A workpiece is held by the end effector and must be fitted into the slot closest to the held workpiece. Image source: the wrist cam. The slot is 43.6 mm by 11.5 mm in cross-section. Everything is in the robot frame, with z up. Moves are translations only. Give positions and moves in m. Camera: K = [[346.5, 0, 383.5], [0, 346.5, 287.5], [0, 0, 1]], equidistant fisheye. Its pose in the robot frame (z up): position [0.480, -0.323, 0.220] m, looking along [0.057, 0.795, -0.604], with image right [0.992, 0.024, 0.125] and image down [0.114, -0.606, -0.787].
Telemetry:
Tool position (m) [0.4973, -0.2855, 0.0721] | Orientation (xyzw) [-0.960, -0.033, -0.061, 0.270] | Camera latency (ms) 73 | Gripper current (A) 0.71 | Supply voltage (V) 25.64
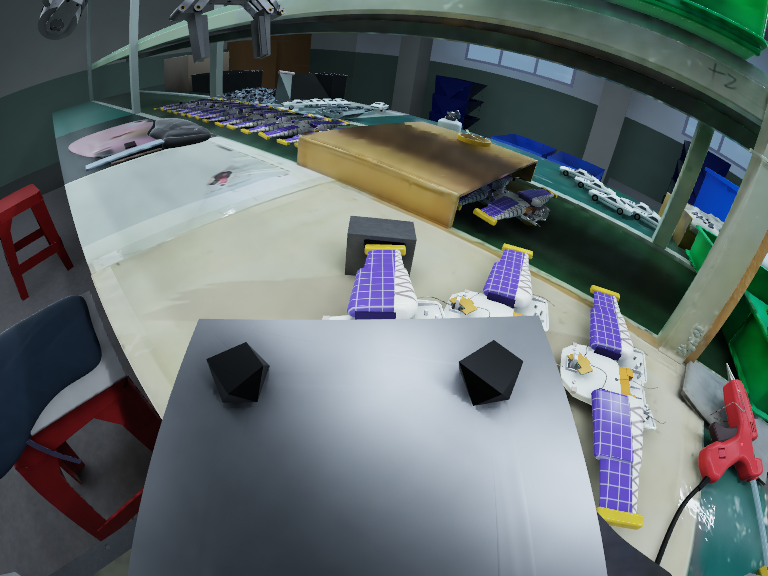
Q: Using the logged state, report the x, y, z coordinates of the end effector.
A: [0.4973, -0.2855, 0.0721]
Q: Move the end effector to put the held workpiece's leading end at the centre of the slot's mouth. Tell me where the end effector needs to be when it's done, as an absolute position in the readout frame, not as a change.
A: [0.4966, -0.2827, 0.0727]
